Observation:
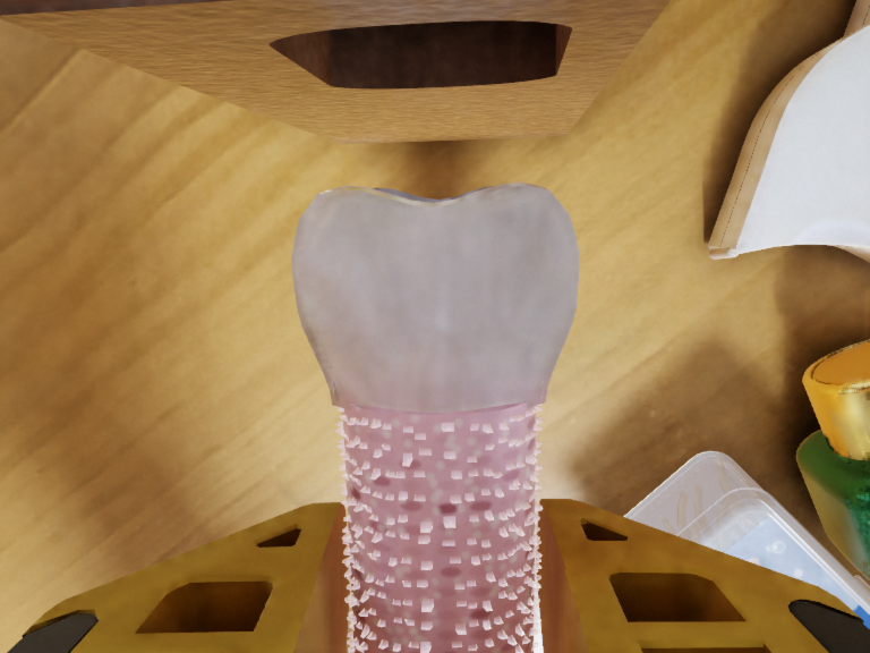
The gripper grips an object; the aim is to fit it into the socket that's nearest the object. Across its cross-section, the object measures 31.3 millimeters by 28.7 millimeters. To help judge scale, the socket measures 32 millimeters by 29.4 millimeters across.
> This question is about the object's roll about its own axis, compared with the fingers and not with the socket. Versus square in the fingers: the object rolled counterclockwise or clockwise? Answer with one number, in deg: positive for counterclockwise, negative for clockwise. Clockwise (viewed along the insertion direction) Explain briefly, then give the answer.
Across its leading end, its midline runs from (335,187) to (537,183)
Square in the fingers, that would run from (335,187) to (536,183)
So it's rolled about 1° counterclockwise
Final answer: 1
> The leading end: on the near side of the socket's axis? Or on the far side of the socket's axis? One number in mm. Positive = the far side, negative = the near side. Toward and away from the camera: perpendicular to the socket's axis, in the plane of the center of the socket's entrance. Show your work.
Leading end at (436,185), socket at (430,62)
Gap along the axis ≈ 13.6 mm
Pushed straight in, it lands at (432,58)
Its miss has a component of 3.5 px to the near side
Scale that way ≈ 1.97 px/mm
Offset = 3.5 / 1.97 = 1.8 mm
Final answer: -1.8
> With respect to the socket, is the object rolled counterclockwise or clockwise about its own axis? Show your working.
Across its leading end, its midline runs from (335,187) to (537,183)
Matched to the socket, that would run from (337,187) to (537,183)
So it's rolled about 5° clockwise
Final answer: clockwise
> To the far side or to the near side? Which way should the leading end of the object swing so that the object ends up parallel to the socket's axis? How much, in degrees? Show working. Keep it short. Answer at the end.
If it were straight, the object would be seen about 88° from end-on
It's seen about 89° from end-on
Its tail end leans 89 - 88 = 1° to the far side, so its leading end points to the near side
Final answer: far side, 1 degree
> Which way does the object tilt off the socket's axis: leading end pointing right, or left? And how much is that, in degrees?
0 degrees
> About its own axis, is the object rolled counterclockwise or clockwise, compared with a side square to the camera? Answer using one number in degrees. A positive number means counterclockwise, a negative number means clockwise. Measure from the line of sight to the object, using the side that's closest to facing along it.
1
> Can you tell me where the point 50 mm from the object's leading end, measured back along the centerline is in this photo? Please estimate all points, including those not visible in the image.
(443,584)
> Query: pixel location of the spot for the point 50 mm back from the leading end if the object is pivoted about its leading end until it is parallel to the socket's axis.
(445,589)
